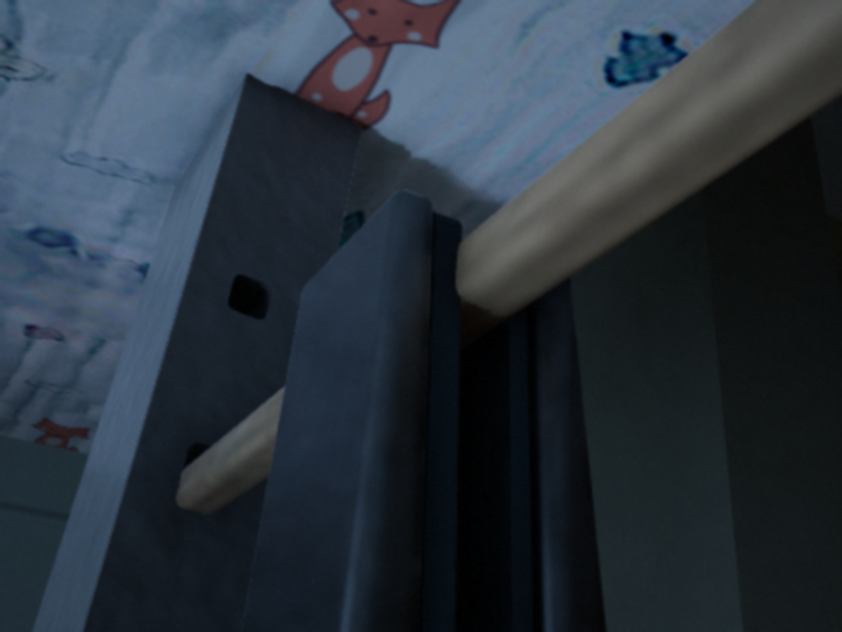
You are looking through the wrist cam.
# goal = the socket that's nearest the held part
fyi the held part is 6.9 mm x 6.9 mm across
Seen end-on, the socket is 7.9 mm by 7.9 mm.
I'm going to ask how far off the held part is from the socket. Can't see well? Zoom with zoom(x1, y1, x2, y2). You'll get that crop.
zoom(70, 390, 300, 620)
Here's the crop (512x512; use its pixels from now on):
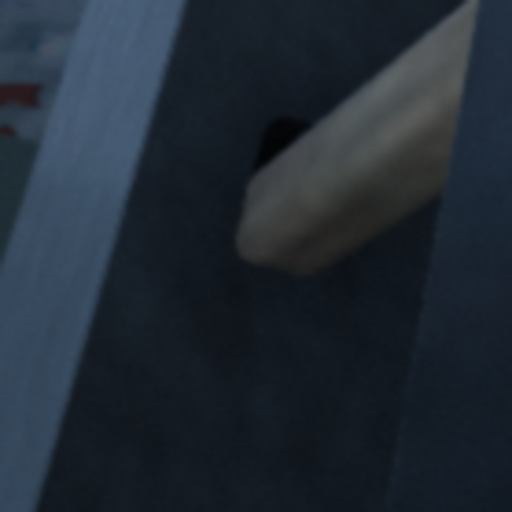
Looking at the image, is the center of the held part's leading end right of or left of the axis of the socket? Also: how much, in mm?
left, 4 mm
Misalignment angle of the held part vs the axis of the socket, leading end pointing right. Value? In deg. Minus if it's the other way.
0
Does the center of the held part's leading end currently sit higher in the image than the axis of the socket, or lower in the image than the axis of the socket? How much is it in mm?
lower, 7 mm
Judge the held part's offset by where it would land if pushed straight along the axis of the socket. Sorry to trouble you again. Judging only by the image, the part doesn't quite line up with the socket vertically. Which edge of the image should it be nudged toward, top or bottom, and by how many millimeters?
Top, 7 mm
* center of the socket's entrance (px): (305, 173)
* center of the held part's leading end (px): (279, 230)
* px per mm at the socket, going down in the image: 12.6
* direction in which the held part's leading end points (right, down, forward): [-0.50, 0.38, 0.78]
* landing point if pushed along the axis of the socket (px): (248, 252)
